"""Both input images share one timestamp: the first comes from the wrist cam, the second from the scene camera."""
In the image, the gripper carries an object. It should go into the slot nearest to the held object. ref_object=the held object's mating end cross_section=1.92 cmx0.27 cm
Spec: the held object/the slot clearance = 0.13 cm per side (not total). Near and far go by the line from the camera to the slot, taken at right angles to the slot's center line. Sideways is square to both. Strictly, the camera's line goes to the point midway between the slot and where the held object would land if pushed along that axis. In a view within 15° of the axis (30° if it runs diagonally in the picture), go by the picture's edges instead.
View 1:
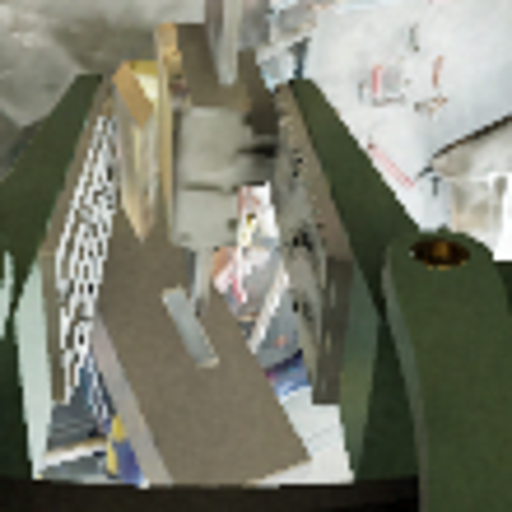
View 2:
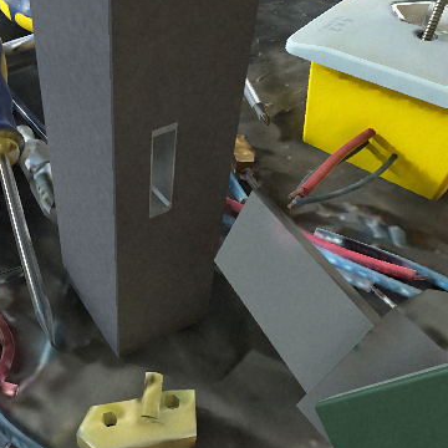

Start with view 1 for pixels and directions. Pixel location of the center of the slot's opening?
(189, 326)
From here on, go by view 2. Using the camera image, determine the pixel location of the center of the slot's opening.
(162, 173)
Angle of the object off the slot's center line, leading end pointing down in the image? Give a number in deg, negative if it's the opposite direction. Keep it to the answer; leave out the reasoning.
-5
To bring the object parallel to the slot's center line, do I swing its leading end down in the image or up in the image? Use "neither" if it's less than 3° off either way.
Down
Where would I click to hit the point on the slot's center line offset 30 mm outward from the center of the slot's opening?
(251, 263)
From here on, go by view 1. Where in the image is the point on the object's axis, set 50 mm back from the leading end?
(205, 116)
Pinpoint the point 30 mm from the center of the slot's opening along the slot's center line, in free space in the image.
(194, 256)
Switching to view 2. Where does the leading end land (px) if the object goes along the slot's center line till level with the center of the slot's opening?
(167, 159)
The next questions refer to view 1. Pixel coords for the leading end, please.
(194, 287)
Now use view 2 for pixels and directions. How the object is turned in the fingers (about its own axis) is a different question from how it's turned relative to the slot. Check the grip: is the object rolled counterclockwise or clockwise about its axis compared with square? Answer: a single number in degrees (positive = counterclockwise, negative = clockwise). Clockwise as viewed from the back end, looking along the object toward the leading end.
9
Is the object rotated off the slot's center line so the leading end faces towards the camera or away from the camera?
Towards
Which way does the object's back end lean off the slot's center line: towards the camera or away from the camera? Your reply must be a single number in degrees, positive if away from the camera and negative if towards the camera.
3
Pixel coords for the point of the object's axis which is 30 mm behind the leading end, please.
(347, 356)
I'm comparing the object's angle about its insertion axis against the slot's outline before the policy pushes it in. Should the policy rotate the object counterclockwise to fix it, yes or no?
Yes.
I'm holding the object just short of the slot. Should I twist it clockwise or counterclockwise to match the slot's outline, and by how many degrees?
Counterclockwise, 14 degrees.
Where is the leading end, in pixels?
(234, 224)
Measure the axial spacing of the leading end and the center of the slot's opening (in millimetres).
22.8 mm
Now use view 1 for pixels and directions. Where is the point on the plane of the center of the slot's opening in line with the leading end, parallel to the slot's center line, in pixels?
(189, 338)
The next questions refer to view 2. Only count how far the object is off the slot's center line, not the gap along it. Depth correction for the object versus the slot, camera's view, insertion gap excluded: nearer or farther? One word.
farther
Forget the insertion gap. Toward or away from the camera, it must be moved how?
Away from the camera
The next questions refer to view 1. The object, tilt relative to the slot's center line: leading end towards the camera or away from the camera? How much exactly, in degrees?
Towards, 6°
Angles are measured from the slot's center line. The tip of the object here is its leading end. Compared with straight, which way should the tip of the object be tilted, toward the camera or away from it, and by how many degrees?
Away from the camera, 6°
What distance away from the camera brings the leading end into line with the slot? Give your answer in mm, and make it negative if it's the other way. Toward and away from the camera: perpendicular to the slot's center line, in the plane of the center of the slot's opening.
3.5
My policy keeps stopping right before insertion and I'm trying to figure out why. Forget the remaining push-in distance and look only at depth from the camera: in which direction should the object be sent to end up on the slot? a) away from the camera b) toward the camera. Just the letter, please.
a
